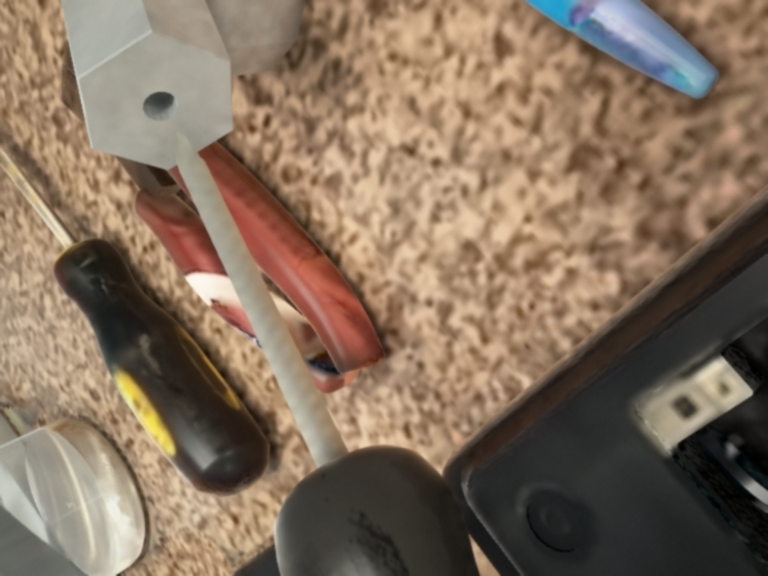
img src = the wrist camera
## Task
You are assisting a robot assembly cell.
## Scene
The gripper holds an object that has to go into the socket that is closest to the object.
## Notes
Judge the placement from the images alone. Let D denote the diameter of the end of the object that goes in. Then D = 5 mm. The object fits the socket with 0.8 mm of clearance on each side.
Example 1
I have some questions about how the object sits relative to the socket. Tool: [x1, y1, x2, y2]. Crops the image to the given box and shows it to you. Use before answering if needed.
[80, 30, 270, 220]
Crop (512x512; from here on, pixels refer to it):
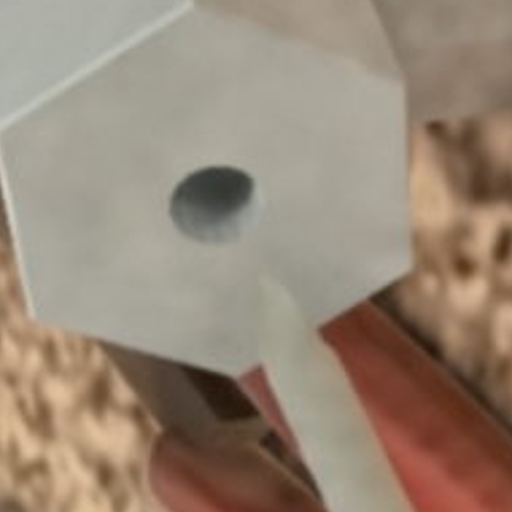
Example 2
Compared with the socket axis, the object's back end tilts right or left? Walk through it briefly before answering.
Leading end at (259, 279)
20 mm back along its center line: (351, 467)
If it were straight, that would be at (318, 462)
The difference has a component of 29.6 px right
At about 15.4 px/mm, that's 29.6 / 15.4 = 1.9 mm
Its back end leans asin(1.9 / 20) = 5° that way, so its leading end points left
Answer: right
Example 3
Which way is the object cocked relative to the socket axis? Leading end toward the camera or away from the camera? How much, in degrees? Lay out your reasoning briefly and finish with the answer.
Leading end at (259, 279)
20 mm back along its center line: (351, 467)
If it were straight, that would be at (318, 462)
The difference has a component of 14.6 px away from the camera
At about 11.26 px/mm, that's 14.6 / 11.26 = 1.3 mm
Its back end leans asin(1.3 / 20) = 4° that way, so its leading end points toward the camera
Answer: toward, 4 degrees
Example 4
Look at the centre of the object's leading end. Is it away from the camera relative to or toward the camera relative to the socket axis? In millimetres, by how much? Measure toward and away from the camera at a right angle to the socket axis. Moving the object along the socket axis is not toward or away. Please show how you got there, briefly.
Leading end at (259, 279), socket at (217, 206)
Gap along the axis ≈ 4.8 mm
Pushed straight in, it lands at (247, 239)
Its miss has a component of 39.8 px away from the camera
Scale that way ≈ 11.63 px/mm
Offset = 39.8 / 11.63 = 3.4 mm
Answer: away, 3.4 mm
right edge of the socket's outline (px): (263, 194)
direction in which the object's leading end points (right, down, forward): [-0.44, -0.73, 0.53]
